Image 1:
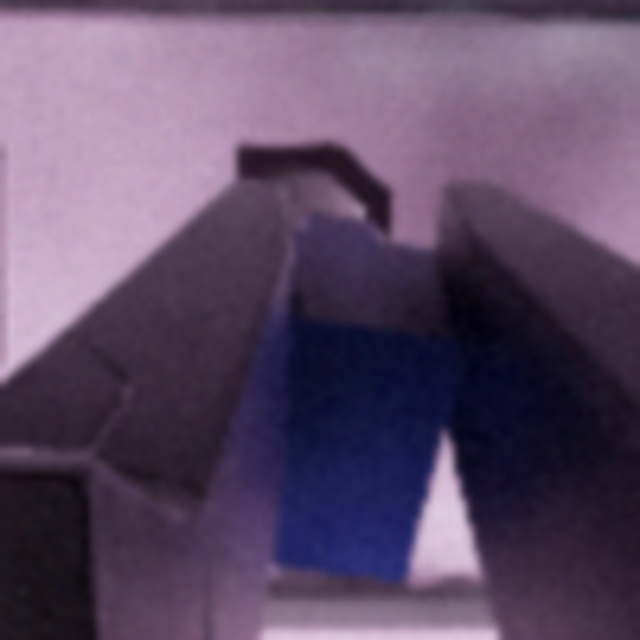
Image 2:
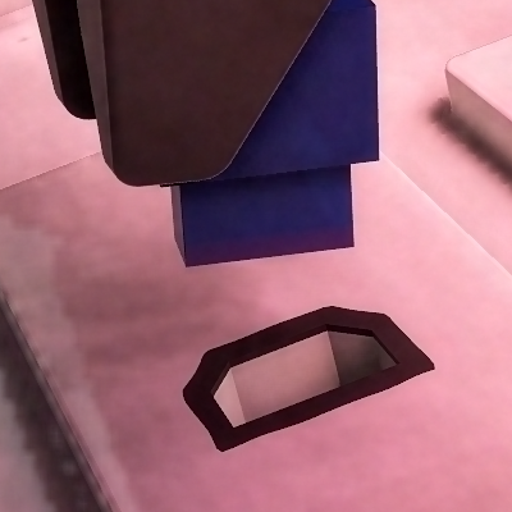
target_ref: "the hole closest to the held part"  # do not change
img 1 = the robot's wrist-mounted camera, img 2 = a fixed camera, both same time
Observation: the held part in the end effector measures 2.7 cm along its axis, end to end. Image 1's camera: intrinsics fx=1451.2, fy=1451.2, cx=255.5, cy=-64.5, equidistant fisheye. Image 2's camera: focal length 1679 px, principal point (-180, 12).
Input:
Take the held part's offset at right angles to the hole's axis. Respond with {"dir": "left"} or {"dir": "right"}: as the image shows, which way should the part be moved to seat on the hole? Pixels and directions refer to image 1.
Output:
{"dir": "left"}
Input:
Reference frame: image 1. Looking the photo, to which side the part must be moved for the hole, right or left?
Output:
Left
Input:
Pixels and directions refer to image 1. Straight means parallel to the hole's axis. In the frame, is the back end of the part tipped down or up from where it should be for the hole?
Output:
down
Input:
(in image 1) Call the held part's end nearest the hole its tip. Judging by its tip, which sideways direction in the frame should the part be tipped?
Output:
Right
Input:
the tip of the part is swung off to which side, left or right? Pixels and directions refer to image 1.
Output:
left
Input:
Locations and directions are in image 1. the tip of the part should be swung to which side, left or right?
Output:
right
